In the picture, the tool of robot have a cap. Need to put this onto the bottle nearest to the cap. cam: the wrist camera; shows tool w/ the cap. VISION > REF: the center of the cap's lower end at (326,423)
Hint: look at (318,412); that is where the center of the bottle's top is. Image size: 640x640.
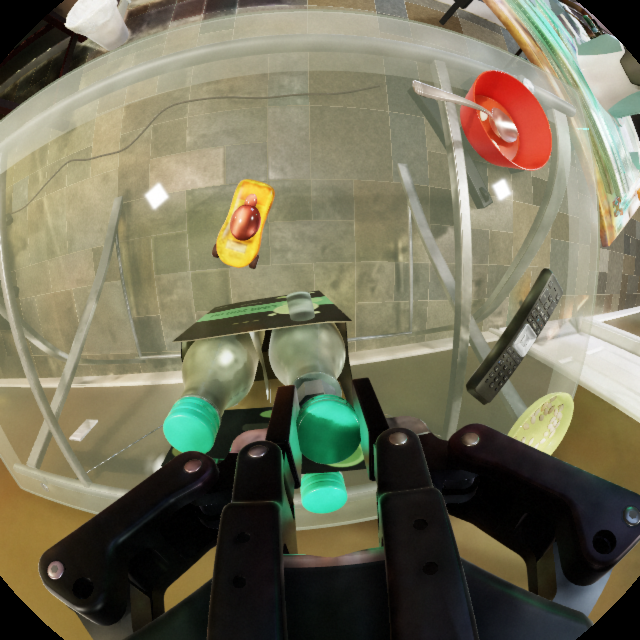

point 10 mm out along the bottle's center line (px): (320,425)
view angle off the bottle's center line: 35°
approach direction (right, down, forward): [-0.11, -0.27, 0.96]
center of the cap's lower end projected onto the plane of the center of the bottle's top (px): (325,415)
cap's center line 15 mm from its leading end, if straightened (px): (332,446)

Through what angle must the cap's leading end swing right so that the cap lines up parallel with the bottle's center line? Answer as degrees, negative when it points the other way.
-2

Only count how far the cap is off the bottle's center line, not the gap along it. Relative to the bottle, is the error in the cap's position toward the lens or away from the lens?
Away from the lens

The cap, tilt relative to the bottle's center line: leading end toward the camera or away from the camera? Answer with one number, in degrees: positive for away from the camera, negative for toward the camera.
21
